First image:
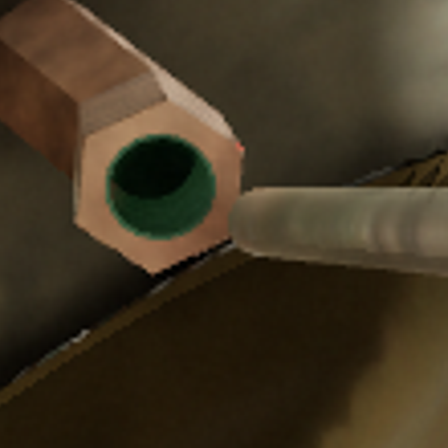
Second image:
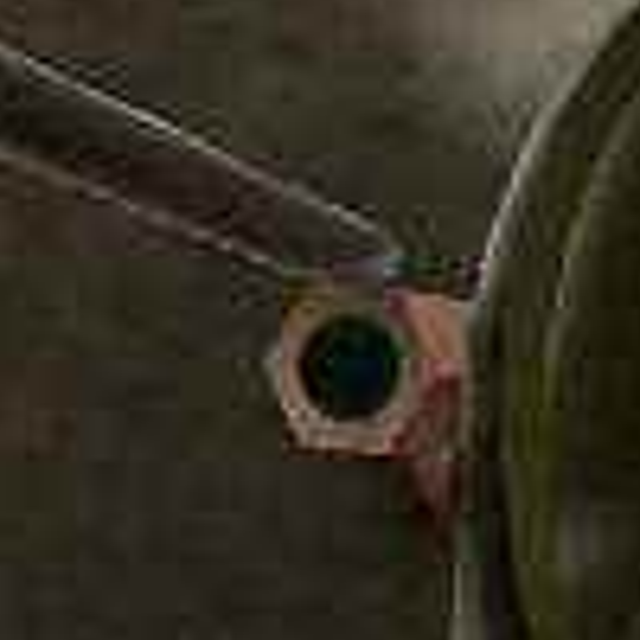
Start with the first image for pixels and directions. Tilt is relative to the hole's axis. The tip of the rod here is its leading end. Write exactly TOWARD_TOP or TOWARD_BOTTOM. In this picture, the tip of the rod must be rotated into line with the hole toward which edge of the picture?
TOWARD_TOP
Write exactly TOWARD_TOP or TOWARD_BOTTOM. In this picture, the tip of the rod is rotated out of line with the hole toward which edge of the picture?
TOWARD_BOTTOM
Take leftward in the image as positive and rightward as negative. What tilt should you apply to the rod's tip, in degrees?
-9°
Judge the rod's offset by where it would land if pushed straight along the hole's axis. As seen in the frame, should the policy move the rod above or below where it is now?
Above
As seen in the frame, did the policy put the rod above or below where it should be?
Below
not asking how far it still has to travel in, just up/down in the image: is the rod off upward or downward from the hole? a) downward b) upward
a
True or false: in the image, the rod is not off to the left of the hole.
True
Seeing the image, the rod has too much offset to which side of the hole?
The right
